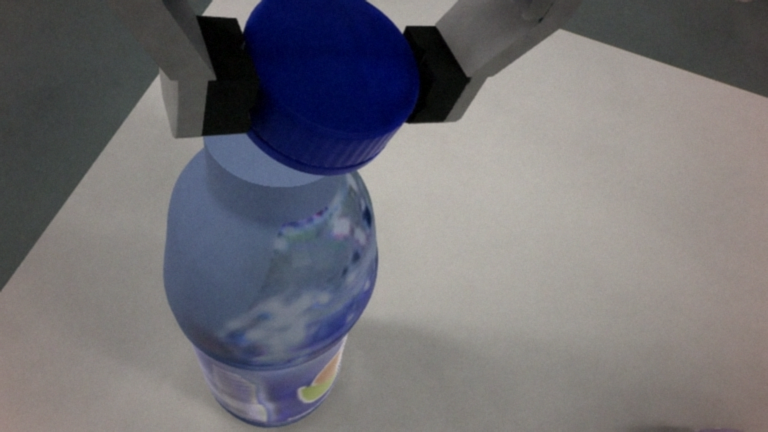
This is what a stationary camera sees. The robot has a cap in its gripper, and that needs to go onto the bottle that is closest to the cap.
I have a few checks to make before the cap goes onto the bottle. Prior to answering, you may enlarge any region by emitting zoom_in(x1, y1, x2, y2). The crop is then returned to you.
zoom_in(130, 0, 540, 410)
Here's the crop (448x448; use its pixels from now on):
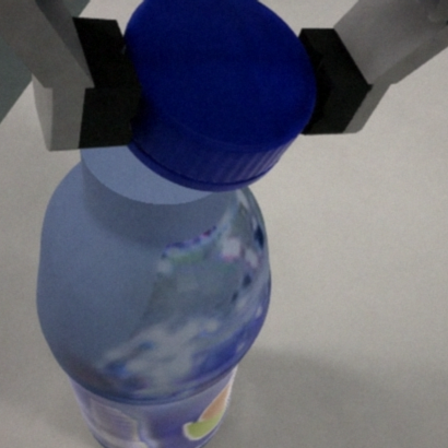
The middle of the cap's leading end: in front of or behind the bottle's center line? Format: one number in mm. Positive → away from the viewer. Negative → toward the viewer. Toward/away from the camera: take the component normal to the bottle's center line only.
6
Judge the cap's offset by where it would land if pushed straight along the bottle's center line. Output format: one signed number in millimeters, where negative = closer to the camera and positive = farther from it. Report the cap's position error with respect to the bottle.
6
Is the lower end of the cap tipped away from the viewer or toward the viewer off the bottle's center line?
Away
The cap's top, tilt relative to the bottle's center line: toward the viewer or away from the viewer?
Toward
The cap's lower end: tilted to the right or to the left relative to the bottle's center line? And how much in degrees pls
13° left
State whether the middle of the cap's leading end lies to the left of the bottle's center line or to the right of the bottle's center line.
Right
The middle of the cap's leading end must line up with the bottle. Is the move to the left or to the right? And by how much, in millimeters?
8 mm left
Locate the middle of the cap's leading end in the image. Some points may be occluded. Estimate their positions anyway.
(201,109)
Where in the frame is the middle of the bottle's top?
(160,141)
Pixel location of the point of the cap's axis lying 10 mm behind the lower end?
(215,83)
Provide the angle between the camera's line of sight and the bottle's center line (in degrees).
40
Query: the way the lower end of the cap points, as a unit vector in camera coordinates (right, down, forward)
[-0.40, 0.35, 0.85]
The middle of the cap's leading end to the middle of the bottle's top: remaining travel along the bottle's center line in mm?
5 mm
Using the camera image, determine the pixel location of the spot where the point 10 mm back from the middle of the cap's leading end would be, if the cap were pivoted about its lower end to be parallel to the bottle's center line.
(204,76)
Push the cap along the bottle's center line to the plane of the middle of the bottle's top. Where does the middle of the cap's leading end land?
(199,126)
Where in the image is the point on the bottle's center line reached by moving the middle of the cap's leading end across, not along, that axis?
(161,125)
